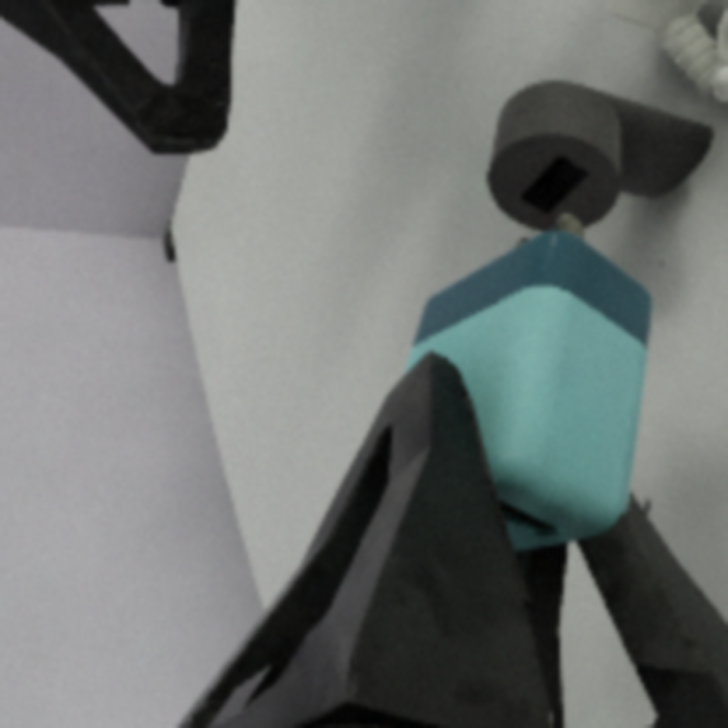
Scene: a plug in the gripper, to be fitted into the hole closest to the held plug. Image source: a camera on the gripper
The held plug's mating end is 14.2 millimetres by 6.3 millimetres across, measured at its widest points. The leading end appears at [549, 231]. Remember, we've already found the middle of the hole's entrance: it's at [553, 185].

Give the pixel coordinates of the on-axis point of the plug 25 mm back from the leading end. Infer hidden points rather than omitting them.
[527, 337]
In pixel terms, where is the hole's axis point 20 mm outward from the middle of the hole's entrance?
[547, 248]
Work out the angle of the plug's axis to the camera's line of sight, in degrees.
51
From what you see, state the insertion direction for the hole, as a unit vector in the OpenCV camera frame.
[0.12, -0.78, 0.62]
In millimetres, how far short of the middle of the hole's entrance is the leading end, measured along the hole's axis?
25.0 mm
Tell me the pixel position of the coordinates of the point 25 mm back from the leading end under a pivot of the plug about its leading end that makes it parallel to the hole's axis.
[540, 329]
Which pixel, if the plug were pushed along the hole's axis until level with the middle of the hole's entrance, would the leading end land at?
[557, 152]
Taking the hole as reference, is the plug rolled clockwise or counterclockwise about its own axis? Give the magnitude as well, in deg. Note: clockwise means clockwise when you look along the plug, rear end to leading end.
9 deg clockwise
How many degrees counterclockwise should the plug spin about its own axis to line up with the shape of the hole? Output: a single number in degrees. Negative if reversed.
9
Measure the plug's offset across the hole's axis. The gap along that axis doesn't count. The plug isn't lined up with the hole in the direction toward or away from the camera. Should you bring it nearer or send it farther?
Farther
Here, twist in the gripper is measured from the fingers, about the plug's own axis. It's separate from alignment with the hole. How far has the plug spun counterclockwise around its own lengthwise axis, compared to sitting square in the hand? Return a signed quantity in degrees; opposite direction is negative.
-6
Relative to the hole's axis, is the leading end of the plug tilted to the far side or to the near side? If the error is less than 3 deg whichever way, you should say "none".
near side
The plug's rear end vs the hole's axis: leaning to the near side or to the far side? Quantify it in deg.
6 deg to the far side
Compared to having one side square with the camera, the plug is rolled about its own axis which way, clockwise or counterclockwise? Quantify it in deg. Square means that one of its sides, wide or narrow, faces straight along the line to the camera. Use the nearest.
35 deg clockwise
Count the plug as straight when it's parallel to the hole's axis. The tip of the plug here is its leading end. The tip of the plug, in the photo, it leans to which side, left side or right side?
right
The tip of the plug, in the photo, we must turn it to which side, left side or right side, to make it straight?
left
